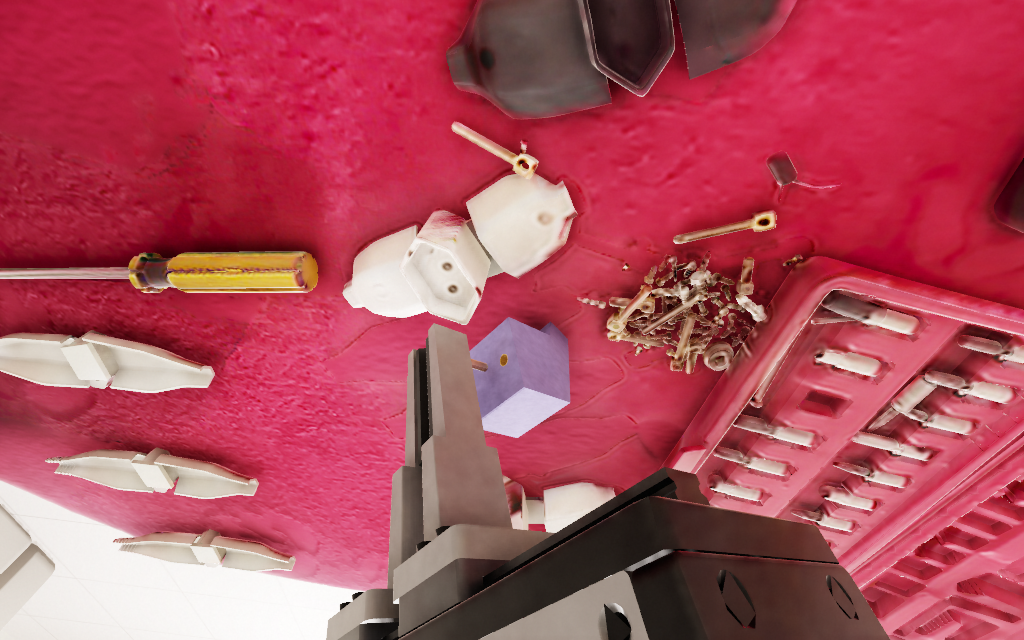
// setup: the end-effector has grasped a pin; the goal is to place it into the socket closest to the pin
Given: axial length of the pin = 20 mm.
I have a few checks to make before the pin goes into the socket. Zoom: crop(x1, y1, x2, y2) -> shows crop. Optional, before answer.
crop(440, 320, 540, 420)
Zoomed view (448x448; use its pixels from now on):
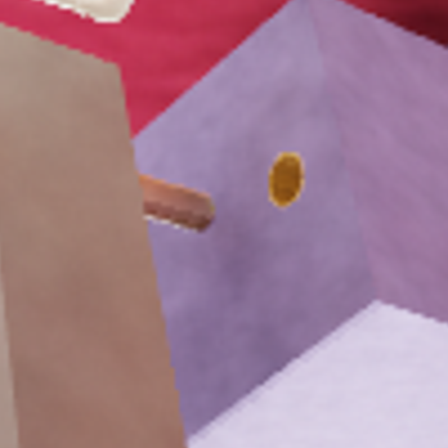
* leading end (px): x=207, y=213
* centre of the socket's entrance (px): x=285, y=179
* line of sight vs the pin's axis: 50 deg
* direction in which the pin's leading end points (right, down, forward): [0.71, 0.26, 0.66]
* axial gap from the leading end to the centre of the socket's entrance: 2.1 mm
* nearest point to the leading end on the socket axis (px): x=267, y=172
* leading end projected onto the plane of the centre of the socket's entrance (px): x=225, y=220
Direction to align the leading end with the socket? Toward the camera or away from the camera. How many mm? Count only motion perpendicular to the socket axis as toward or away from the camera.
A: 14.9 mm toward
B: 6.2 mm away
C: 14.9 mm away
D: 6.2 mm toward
D
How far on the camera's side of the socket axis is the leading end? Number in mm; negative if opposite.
-6.2
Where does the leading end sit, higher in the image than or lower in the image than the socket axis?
lower
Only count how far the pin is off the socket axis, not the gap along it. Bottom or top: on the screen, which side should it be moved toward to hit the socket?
top
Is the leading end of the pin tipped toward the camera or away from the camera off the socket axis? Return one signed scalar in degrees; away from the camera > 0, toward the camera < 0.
4
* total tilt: 6 deg
